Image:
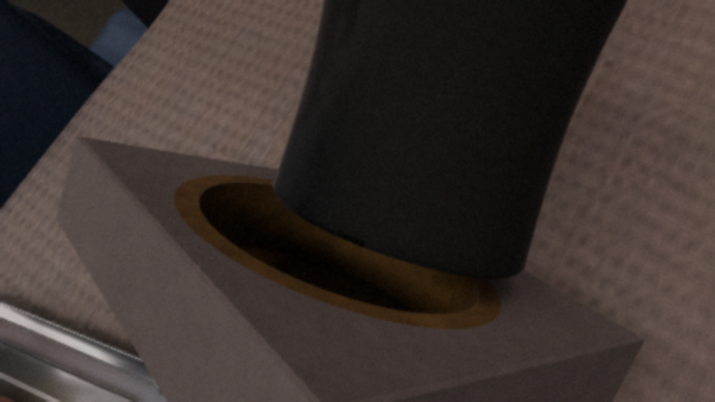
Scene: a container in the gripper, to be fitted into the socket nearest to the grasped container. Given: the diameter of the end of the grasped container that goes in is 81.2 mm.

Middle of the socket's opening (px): (343, 237)
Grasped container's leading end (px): (395, 226)
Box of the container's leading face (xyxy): [273, 184, 519, 281]
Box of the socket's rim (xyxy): [200, 182, 478, 313]
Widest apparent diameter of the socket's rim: 296 px
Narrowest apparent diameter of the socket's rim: 88 px
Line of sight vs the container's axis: 78.5 degrees
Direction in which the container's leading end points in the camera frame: [-0.30, 0.94, 0.18]
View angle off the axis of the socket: 73.4 degrees
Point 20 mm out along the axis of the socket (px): (366, 173)
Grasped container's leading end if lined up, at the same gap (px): (347, 225)
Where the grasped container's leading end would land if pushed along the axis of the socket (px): (391, 238)

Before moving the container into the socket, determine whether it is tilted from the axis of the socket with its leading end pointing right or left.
Right

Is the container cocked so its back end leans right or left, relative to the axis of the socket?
Left

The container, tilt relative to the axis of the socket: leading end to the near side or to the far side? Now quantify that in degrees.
2.1 degrees to the near side

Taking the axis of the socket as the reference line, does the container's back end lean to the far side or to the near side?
Far side

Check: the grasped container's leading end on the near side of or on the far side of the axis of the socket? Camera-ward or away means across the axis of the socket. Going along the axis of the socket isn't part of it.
Far side

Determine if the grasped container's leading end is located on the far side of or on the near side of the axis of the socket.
Far side
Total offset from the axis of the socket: 23 mm
